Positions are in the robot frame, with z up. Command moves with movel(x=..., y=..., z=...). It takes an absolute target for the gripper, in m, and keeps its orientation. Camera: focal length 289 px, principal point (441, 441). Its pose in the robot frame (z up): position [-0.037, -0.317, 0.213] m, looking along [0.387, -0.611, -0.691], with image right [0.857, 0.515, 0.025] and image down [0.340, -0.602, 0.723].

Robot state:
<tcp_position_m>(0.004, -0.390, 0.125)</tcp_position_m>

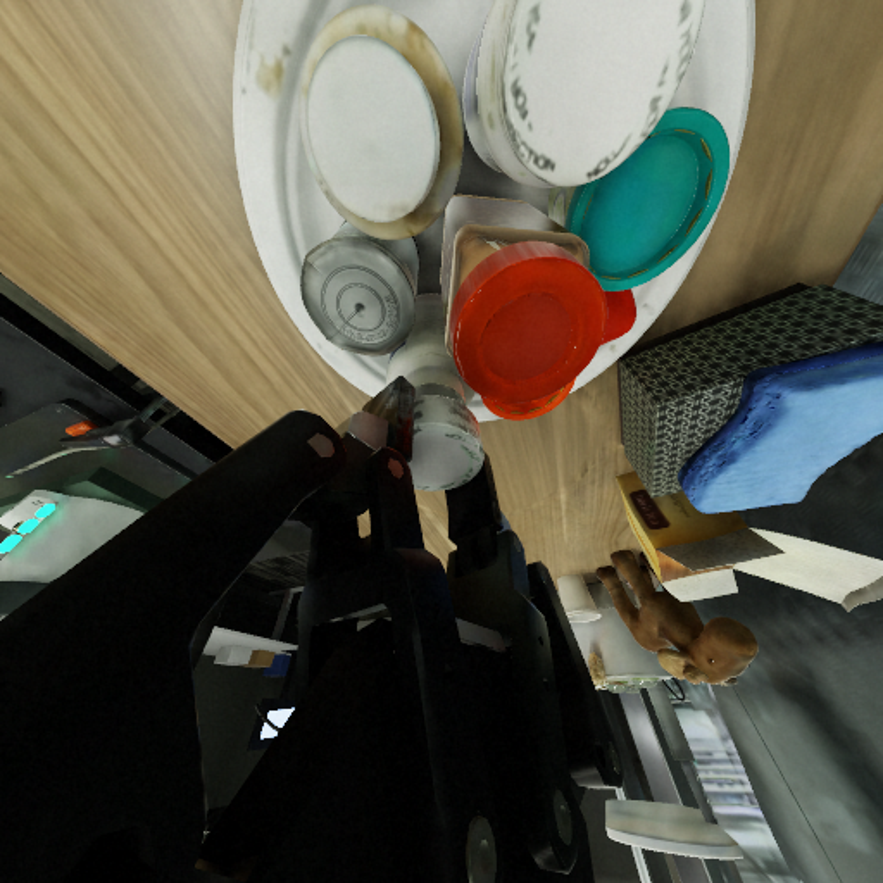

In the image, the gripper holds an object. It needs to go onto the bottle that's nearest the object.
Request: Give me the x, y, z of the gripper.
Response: (0.004, -0.390, 0.125)
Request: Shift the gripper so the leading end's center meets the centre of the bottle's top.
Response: movel(x=0.005, y=-0.392, z=0.111)
